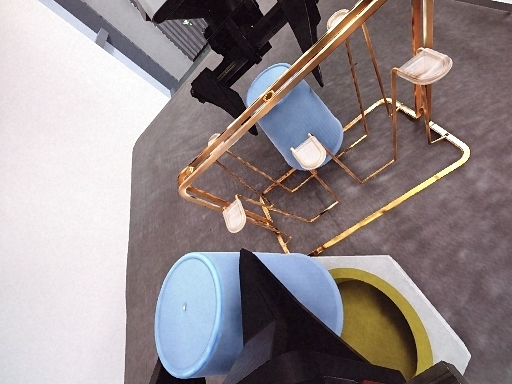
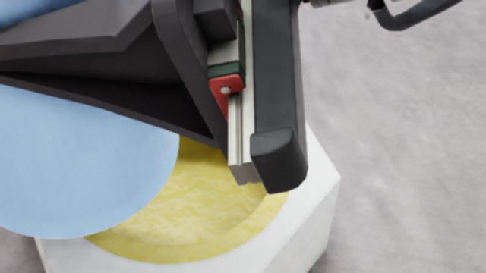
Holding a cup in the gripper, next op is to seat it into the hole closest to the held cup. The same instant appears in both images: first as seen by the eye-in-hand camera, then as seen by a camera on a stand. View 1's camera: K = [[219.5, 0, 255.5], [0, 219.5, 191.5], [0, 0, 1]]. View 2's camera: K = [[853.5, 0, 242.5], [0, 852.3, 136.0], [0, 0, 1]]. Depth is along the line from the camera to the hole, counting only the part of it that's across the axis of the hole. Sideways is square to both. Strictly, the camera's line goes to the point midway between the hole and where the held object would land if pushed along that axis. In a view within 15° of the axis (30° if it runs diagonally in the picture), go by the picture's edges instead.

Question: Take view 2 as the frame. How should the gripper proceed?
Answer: Swing the cup's tail end 2° right and 3° to the far side, pivoting on its leading end. Move the cup 39.8 mm right and 11.0 mm to the far side. Then push it straight in.

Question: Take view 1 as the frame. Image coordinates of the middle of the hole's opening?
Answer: (351, 335)

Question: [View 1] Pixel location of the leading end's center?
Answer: (293, 304)

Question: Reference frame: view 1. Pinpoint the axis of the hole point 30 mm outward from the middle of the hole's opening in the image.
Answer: (339, 340)

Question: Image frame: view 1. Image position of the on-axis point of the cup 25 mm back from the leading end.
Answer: (276, 304)

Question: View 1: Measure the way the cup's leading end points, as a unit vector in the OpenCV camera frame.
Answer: [0.64, 0.33, 0.69]

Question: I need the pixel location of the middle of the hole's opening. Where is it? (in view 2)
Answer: (172, 158)

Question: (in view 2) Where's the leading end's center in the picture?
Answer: (69, 144)

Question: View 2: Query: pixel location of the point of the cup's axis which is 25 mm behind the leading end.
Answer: (59, 103)

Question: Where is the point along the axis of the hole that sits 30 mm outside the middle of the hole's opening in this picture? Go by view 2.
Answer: (170, 111)

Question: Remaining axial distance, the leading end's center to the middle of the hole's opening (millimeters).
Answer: 29.4 mm

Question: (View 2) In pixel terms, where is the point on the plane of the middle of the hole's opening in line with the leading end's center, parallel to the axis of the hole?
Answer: (78, 189)

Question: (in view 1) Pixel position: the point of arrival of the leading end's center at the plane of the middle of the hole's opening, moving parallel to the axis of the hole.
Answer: (308, 303)

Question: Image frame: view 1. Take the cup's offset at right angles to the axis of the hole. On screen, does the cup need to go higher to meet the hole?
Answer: No

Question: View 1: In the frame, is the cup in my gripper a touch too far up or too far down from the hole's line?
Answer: up

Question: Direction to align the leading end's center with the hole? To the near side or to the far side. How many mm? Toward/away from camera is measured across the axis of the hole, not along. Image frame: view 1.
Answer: near side, 29.7 mm

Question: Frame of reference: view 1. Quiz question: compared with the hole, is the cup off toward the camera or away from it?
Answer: Away from it

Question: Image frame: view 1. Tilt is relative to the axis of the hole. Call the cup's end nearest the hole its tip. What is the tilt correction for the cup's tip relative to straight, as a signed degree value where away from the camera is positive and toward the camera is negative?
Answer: +3°

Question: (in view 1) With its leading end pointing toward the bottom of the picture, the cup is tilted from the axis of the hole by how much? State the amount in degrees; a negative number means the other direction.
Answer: 1

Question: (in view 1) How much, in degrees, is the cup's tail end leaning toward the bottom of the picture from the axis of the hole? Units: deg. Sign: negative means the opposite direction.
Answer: -1
